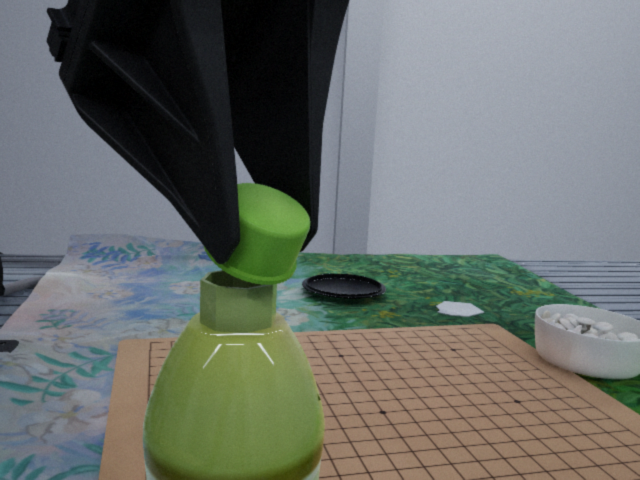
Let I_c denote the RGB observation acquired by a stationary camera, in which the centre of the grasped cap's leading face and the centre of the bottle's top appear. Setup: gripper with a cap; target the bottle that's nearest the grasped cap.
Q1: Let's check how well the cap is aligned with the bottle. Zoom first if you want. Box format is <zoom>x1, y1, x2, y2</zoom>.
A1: <zoom>190, 150, 340, 300</zoom>
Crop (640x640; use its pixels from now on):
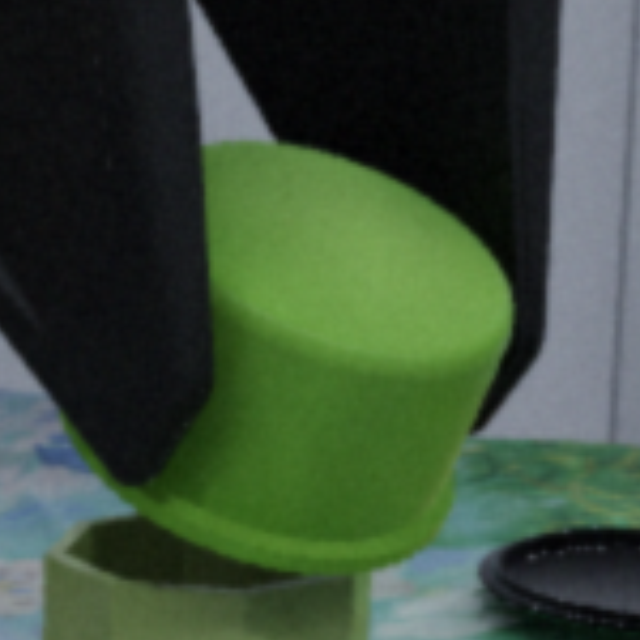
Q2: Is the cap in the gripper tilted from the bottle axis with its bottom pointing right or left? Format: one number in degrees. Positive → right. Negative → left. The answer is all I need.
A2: -17
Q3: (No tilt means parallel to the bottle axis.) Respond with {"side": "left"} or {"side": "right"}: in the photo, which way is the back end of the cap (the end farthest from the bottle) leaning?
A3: {"side": "right"}
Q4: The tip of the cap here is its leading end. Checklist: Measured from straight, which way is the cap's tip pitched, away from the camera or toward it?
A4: The tip is pitched 22° away from the camera.
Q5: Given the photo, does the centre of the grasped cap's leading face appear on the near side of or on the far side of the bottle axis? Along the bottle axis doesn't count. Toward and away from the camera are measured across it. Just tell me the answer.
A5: near side
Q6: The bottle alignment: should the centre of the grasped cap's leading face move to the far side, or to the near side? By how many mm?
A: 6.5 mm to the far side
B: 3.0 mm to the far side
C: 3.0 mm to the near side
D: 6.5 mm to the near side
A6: B
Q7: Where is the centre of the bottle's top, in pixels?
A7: x=210, y=547
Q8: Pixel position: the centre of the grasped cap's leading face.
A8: x=256, y=439
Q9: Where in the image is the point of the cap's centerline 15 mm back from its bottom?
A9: x=317, y=286
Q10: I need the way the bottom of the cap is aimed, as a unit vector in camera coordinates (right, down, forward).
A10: [-0.37, 0.79, 0.49]
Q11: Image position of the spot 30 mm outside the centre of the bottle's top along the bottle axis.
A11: x=220, y=181
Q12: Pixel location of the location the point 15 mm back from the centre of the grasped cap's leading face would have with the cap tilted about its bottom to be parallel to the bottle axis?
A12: x=262, y=253
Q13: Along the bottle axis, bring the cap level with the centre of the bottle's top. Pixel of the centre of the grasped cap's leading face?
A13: x=252, y=558
